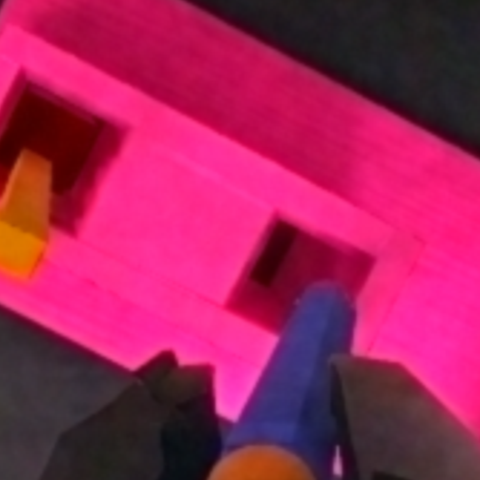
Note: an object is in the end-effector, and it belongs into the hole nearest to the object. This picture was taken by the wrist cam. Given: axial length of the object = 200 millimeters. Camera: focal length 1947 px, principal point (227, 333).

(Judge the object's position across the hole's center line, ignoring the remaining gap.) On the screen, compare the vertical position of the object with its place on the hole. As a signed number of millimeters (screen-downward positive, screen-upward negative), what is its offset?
+4 mm

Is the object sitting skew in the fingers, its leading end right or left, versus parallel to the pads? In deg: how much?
0 deg

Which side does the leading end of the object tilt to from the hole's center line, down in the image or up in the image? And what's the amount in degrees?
down, 2 deg
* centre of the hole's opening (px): (299, 283)
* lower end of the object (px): (326, 308)
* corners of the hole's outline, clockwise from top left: (277, 208), (374, 259), (322, 357), (225, 307)
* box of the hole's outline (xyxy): [225, 208, 374, 357]
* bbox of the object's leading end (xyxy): [296, 279, 355, 338]
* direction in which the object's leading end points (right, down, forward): [0.08, -0.10, 0.99]
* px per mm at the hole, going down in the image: 5.5

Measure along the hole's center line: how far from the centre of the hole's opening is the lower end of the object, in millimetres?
Unclear from nearly end-on: probably 0 to 29 mm. A side view would settle it.
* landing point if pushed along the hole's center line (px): (322, 305)
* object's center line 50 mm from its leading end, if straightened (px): (371, 352)
